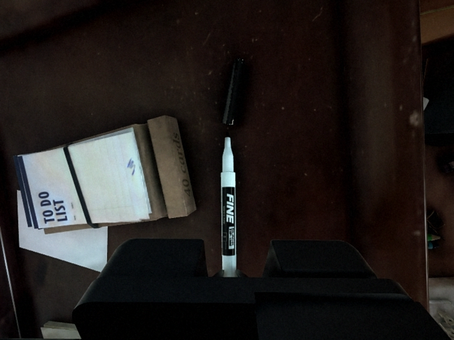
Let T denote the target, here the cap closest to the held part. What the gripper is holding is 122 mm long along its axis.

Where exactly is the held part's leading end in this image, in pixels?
(227, 131)
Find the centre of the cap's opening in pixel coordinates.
(228, 124)
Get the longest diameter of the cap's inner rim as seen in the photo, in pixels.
12 px
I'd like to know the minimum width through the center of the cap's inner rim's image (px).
0 px
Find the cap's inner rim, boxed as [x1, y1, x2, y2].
[222, 123, 233, 125]
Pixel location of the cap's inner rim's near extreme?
(228, 124)
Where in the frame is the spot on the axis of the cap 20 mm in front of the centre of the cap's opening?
(223, 150)
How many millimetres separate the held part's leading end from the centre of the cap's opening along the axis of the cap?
5 mm
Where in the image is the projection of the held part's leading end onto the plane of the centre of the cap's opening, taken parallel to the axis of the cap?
(228, 124)
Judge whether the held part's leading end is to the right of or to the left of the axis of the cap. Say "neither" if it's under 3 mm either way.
neither
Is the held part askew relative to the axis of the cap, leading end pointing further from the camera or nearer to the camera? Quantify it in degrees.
Hard to tell from this view: somewhere between 5° nearer and 36° further. I'd look again from closer, or from another side.
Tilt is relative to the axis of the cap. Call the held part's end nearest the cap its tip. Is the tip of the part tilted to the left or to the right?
The tip is tilted to the left.
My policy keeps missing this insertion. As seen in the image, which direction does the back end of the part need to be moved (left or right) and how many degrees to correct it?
Left, 10 degrees
